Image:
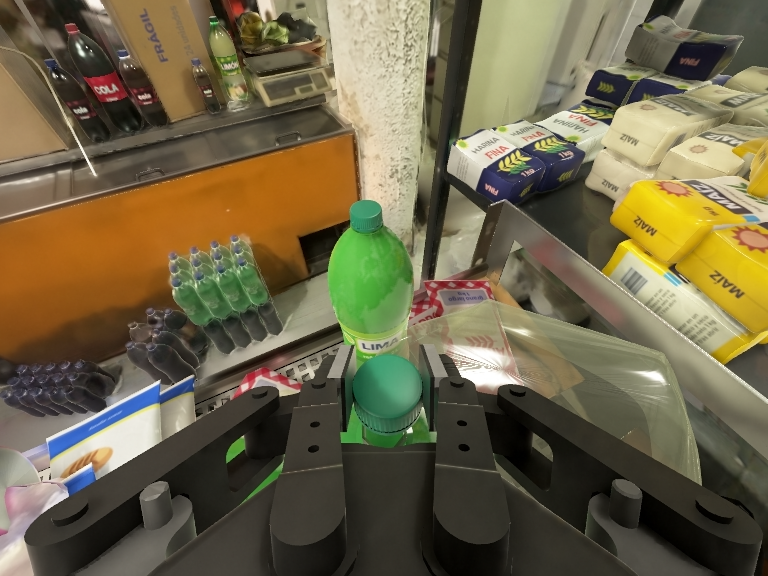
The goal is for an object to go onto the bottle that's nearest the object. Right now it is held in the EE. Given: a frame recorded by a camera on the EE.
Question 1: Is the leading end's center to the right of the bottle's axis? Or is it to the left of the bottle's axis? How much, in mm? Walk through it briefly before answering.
Leading end at (388, 400), bottle at (383, 426)
Gap along the axis ≈ 35.9 mm
Pushed straight on, it lands at (388, 425)
Its miss has a component of 5.0 px to the right
Scale that way ≈ 1.83 px/mm
Offset = 5.0 / 1.83 = 2.7 mm
Answer: 2.7 mm right
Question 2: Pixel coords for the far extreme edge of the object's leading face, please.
(386, 370)
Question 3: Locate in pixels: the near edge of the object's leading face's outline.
(390, 435)
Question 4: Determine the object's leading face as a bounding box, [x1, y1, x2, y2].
[354, 370, 422, 435]
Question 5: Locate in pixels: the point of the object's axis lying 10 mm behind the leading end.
(387, 390)
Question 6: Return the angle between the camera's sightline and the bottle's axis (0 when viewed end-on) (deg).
17
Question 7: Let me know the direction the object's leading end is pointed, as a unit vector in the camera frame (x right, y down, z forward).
[0.02, 0.71, 0.71]
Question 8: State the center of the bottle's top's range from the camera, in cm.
19.0 cm
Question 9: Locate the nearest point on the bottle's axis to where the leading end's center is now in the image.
(382, 401)
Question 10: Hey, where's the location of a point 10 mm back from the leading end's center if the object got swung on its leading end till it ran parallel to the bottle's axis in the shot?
(387, 391)
